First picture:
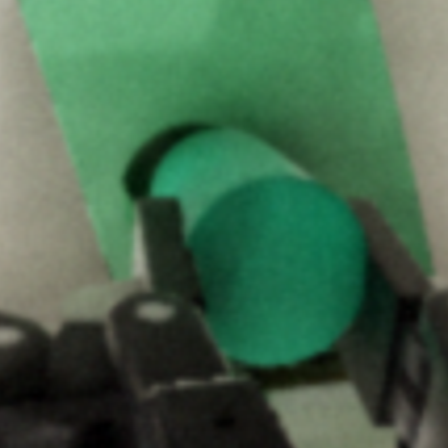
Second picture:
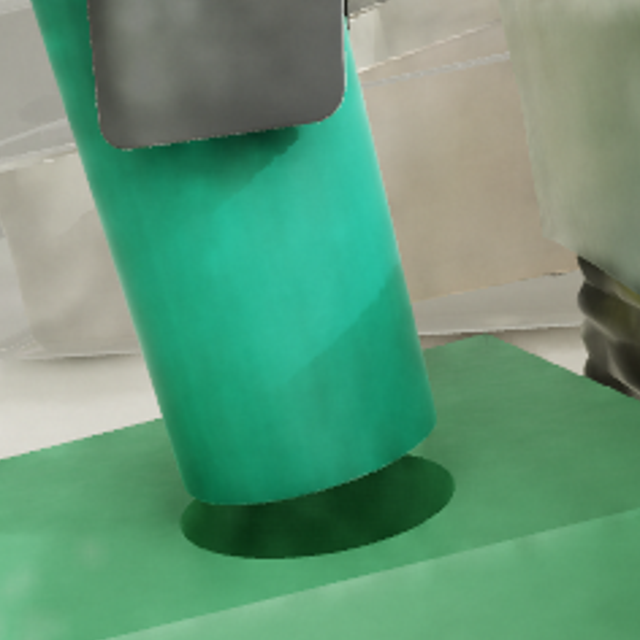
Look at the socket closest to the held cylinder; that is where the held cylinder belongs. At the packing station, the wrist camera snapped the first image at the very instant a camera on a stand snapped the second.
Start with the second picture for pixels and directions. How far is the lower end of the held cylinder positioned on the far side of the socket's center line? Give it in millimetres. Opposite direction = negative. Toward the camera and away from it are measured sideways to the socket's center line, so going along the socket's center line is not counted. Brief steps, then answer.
The second picture: leading end at (306, 453), socket at (312, 500)
The first picture: leading end at (219, 198), socket at (193, 193)
Let g be the gap along the axis, d the offset away from the second picture's camera, and s the offset to the right in the second picture
s ≈ 0.1 mm
In the second picture it looks 5.6 mm out along the axis: 0.93 g + 0.38 d = 5.6
In the first picture it looks 4.9 mm across the axis (right is positive): 0.97 d - 0.23 s = 4.9
Solving: g = 3.9 mm, d = 5.1 mm
=> 5.1

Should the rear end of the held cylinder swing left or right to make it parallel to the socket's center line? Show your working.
Leading end at (306, 453)
30 mm back along its center line: (236, 196)
If it were straight, that would be at (269, 188)
The difference has a component of 34.0 px left
At about 9.86 px/mm, that's 34.0 / 9.86 = 3.4 mm
Its rear end leans asin(3.4 / 30) = 7° that way, so its leading end points right
=> Right

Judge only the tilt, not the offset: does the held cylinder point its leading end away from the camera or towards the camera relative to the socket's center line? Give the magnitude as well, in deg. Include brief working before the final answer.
If it were straight, the held cylinder would be seen about 70° from end-on
It's seen about 72° from end-on
Its rear end leans 72 - 70 = 2° away from the camera, so its leading end points towards the camera
=> 2 deg towards
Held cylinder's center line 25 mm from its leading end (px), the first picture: (239, 224)
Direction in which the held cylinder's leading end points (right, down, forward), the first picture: [0.03, -0.12, 0.99]
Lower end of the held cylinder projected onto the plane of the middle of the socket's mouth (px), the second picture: (311, 484)
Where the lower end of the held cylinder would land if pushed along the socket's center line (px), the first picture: (217, 192)

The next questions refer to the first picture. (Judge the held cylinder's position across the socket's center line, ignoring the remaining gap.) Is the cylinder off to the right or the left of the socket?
It's off to the right.

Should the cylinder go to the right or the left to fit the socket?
It should go to the left.
